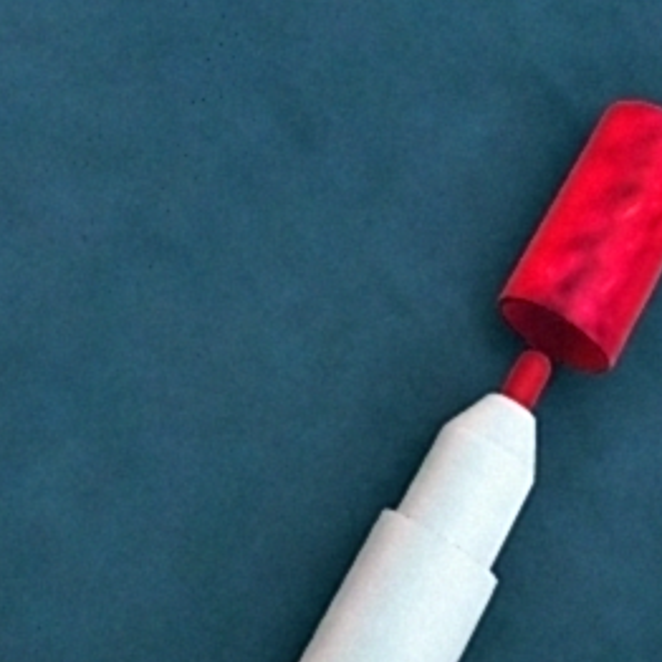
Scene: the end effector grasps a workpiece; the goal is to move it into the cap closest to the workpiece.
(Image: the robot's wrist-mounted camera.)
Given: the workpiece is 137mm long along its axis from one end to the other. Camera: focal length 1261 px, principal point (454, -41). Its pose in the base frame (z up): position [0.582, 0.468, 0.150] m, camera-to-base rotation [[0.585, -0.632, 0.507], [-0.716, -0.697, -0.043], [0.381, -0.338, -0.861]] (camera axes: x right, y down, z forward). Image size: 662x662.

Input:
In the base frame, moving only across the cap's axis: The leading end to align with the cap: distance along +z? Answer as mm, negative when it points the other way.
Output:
-0.3

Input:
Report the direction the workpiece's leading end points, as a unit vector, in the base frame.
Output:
[0.99, 0.13, 0.01]

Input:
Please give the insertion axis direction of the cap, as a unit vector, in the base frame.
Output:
[0.99, 0.11, 0.00]

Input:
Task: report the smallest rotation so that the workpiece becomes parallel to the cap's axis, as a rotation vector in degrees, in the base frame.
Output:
[0, 0, -1]

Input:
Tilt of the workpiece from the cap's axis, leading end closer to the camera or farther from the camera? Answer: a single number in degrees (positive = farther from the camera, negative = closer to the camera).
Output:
-1
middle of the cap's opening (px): (552, 337)
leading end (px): (540, 354)
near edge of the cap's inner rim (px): (561, 320)
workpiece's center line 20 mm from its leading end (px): (458, 511)
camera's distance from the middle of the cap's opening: 16.0 cm
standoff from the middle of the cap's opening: 2.8 mm
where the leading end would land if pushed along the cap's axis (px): (550, 334)
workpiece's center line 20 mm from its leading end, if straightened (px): (455, 509)
